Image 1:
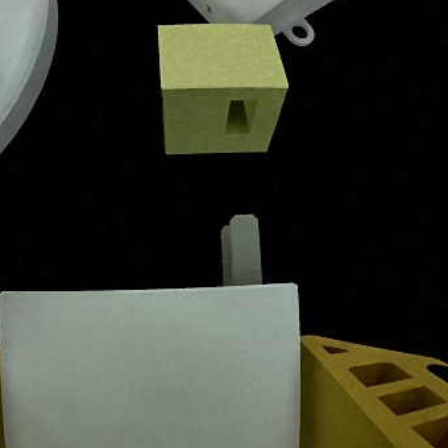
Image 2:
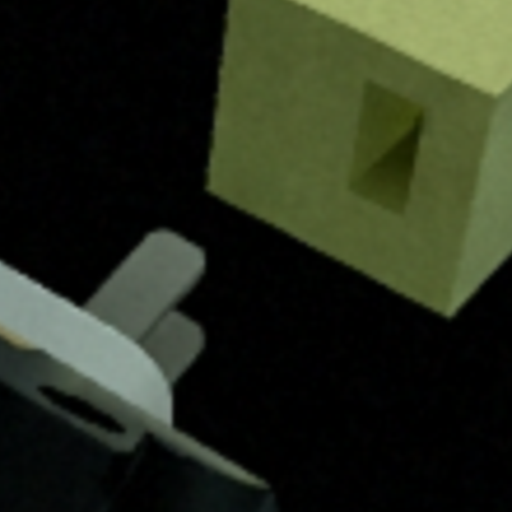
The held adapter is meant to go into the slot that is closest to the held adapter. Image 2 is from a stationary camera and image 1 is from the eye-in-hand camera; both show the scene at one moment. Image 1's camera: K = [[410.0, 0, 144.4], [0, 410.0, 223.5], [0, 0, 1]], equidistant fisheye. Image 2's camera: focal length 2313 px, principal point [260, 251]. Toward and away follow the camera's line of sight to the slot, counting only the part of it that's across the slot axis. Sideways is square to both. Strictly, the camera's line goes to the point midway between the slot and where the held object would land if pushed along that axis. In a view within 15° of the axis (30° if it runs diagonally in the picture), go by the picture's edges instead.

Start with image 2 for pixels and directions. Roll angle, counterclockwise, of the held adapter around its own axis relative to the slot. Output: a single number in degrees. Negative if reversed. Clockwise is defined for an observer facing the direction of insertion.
-3
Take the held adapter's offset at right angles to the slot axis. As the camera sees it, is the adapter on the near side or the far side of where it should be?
the far side
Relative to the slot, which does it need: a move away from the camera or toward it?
toward
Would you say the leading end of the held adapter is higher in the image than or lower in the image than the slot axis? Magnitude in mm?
higher, 3.7 mm
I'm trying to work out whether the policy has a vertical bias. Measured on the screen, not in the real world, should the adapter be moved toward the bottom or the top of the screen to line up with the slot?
Bottom
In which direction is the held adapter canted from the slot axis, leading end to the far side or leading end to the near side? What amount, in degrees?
near side, 10°
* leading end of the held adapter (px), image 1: [237, 220]
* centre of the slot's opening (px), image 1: [240, 117]
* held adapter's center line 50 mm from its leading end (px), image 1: [244, 427]
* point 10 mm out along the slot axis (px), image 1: [245, 148]
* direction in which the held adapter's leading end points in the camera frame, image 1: [-0.03, -0.98, 0.19]
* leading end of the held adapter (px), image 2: [184, 283]
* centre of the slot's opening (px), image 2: [385, 149]
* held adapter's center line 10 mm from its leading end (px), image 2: [123, 352]
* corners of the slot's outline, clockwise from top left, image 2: [366, 77], [426, 107], [404, 218], [346, 188]
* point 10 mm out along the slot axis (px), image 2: [334, 196]
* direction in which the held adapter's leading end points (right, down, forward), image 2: [0.56, -0.65, 0.51]
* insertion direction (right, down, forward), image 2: [0.56, -0.51, 0.66]
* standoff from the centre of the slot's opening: 30.4 mm
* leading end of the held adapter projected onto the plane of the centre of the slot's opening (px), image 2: [349, 134]
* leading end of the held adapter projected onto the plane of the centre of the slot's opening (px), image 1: [224, 119]
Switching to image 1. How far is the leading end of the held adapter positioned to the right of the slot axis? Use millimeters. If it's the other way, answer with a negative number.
-4.4
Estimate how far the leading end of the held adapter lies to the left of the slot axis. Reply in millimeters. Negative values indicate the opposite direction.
4.4
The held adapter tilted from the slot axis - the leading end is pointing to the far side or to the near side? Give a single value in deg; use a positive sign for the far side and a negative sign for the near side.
-12
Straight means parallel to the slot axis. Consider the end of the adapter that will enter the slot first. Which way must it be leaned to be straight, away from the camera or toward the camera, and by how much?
Away from the camera, 12°
